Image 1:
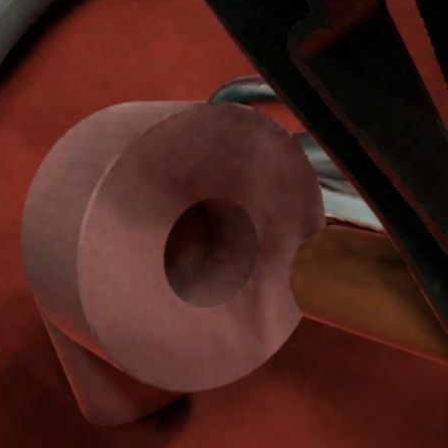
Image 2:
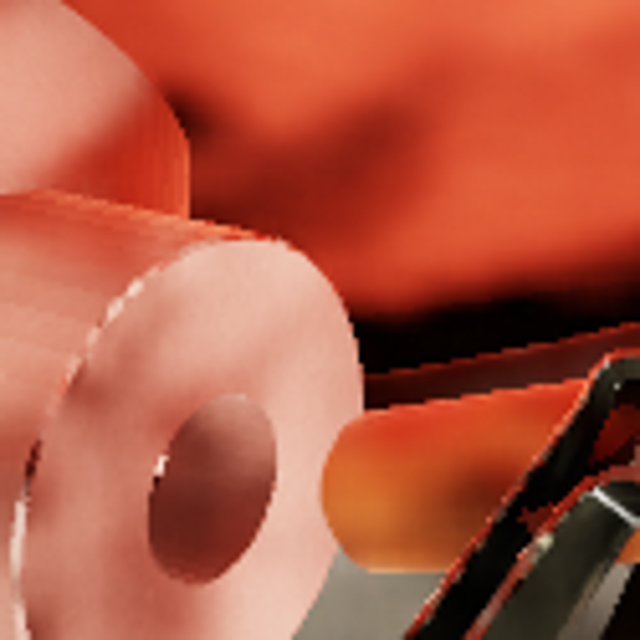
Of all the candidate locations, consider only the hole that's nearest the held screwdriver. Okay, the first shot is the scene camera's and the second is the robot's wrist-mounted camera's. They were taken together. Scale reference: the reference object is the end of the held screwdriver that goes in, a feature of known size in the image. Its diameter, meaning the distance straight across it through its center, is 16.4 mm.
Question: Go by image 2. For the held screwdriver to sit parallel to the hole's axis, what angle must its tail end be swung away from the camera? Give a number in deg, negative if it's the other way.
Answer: 11

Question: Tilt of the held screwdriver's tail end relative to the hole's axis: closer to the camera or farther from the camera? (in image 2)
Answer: closer

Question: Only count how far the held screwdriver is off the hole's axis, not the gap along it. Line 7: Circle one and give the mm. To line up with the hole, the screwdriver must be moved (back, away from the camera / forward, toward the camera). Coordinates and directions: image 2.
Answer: Back, away from the camera, 5 mm

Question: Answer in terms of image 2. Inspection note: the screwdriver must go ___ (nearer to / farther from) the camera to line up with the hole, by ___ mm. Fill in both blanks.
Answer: Farther from, 5 mm
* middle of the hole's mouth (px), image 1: (211, 253)
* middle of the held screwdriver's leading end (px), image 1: (301, 266)
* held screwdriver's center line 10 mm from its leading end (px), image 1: (355, 280)
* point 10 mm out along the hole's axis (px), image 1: (243, 262)
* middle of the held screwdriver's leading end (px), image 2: (347, 495)
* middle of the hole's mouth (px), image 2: (215, 490)
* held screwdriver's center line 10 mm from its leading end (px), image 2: (427, 487)
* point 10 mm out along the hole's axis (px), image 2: (292, 513)
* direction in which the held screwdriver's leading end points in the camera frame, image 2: [-0.86, 0.13, 0.49]
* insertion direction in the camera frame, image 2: [-0.90, -0.20, 0.39]
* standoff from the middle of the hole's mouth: 19 mm
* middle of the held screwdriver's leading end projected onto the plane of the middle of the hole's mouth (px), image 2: (199, 453)
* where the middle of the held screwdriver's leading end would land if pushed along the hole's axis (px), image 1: (236, 248)

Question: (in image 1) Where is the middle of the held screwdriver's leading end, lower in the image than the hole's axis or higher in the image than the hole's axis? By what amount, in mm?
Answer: 2 mm higher
